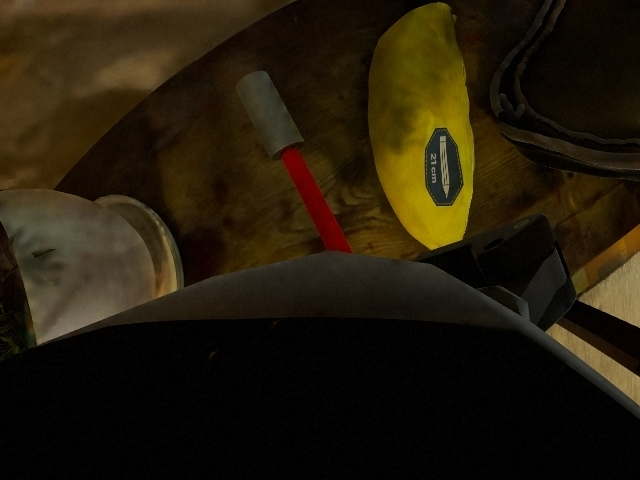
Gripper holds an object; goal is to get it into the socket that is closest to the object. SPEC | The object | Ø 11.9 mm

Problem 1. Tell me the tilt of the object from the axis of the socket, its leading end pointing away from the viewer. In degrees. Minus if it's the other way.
21
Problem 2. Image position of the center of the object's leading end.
(289, 152)
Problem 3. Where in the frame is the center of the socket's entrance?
(288, 151)
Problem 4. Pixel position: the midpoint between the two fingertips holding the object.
(365, 299)
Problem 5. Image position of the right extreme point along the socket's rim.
(297, 146)
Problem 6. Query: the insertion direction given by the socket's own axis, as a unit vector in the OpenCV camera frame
[-0.45, -0.89, -0.01]
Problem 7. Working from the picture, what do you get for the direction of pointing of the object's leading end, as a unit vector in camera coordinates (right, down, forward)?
[-0.42, -0.84, 0.34]
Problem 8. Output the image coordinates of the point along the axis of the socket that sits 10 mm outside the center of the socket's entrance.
(294, 164)
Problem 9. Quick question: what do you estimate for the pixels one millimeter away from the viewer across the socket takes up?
0.4
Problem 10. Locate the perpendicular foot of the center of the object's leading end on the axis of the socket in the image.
(289, 154)
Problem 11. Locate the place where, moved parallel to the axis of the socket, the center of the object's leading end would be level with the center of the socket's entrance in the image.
(287, 149)
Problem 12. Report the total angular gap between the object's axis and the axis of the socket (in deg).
21°
